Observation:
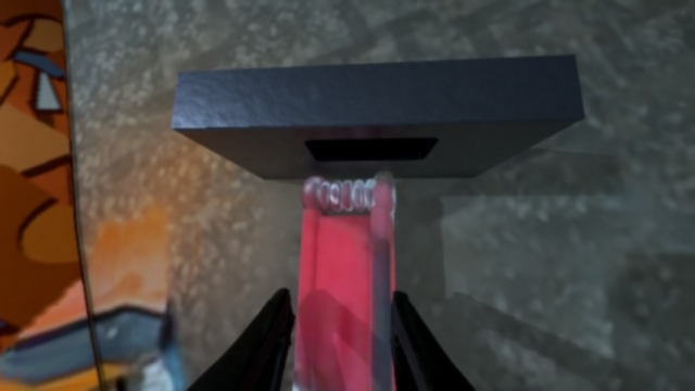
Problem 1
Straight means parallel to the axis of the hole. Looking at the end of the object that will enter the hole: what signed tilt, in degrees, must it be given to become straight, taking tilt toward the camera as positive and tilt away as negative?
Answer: 2°
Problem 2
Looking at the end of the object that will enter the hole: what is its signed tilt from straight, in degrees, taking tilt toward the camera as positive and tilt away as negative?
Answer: -2°
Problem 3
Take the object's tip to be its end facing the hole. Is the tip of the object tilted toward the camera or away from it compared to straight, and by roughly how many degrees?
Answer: Away from the camera, 2°
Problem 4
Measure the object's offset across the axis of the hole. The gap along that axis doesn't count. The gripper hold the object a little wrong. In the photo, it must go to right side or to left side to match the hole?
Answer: Right side
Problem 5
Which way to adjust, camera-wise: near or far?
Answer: Near.
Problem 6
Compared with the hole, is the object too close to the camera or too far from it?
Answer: Too far
